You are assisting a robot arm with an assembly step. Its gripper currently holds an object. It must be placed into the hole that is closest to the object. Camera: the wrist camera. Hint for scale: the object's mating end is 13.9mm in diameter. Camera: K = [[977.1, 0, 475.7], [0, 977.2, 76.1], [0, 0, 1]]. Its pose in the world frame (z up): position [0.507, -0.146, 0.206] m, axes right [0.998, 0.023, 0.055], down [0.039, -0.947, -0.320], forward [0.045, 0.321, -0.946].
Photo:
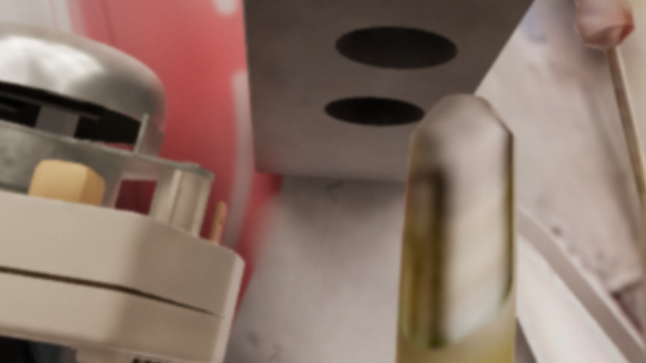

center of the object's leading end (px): (465, 100)
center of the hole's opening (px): (396, 49)
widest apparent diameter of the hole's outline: 123 px
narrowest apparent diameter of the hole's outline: 42 px
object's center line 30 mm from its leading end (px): (456, 337)
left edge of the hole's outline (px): (334, 46)
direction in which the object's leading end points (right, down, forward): [0.03, -0.95, 0.30]
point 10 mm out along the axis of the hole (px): (392, 121)
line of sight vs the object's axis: 74°
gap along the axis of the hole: 6.7 mm
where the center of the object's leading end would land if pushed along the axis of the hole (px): (466, 52)

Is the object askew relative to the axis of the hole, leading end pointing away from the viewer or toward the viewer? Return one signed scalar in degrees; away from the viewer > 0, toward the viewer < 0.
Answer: -1

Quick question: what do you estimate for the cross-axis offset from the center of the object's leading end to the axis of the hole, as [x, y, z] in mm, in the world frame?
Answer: [-9.3, 0.0, 0.1]

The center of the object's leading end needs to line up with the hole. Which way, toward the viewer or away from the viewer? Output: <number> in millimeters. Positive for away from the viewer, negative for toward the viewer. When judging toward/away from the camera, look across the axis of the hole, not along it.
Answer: -0.1

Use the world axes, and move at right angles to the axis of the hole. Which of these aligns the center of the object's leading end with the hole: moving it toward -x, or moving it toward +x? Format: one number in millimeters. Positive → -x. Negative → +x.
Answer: 9.3

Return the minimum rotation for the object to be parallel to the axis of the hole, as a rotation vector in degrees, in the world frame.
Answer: [-1, 0, 1]

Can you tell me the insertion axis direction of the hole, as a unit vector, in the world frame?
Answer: [0.00, 1.00, 0.00]
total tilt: 2°
